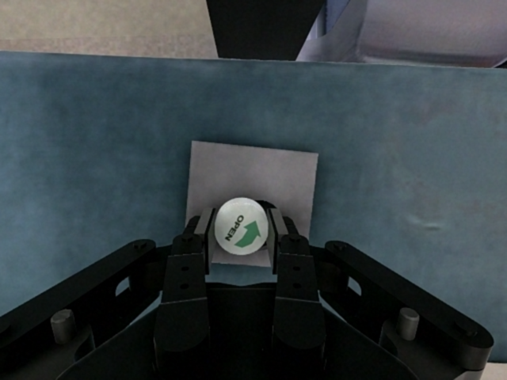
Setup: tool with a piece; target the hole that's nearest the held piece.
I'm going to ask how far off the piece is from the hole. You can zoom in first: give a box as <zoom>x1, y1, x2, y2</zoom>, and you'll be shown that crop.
<zoom>180, 150, 320, 290</zoom>
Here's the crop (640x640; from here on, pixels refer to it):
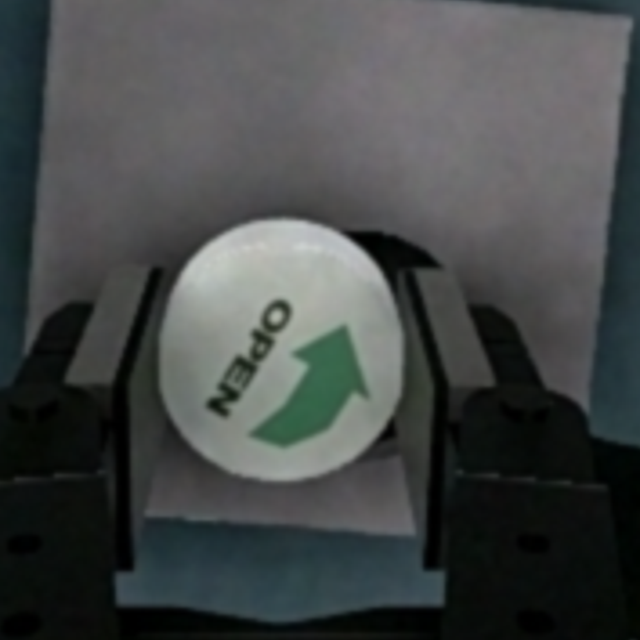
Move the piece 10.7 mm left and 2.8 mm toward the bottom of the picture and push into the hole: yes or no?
No. That move goes the wrong way. Tilt the piece's rear end 5.8° toward the top of the picture, pivoting on its leading end. Move the piece 10.7 mm right and 2.8 mm toward the bottom of the picture. Then guide it straight in.
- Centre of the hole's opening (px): (358, 347)
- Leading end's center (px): (281, 333)
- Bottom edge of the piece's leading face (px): (282, 444)
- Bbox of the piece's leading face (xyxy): [164, 218, 398, 444]
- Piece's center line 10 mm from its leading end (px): (281, 356)
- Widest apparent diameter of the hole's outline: 235 px
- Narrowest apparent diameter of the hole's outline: 230 px
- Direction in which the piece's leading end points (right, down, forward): [-0.04, -0.18, 0.98]
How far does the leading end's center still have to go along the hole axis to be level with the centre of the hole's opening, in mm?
Can't tell exactly when looking along the axis: about 0 to 11 mm. A side view would help.
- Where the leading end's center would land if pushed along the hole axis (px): (281, 328)
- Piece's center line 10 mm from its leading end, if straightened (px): (281, 348)
